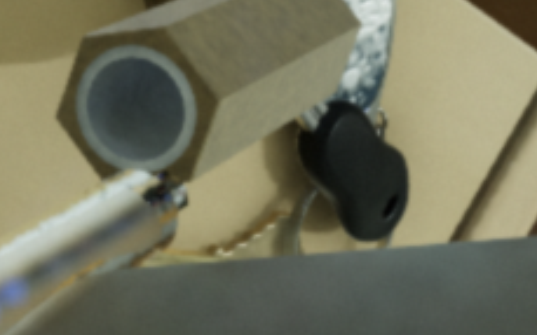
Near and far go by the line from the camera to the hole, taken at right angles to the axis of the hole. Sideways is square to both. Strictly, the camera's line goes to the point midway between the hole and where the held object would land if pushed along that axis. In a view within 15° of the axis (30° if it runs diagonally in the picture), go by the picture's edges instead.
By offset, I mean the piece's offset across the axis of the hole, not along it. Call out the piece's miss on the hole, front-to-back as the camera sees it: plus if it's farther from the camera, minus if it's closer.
-13.4 mm

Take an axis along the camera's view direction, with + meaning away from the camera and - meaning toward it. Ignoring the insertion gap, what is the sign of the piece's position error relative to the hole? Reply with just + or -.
-

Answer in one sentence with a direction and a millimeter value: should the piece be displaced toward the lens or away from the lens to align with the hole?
It should be displaced 13.4 mm away from the lens.

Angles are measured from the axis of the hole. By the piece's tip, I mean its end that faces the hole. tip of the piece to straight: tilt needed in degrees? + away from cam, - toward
+2.7°

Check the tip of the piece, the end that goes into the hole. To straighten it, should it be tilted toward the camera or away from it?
Away from it

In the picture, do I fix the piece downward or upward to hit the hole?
Fix it upward in the picture.

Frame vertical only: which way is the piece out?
Toward the bottom
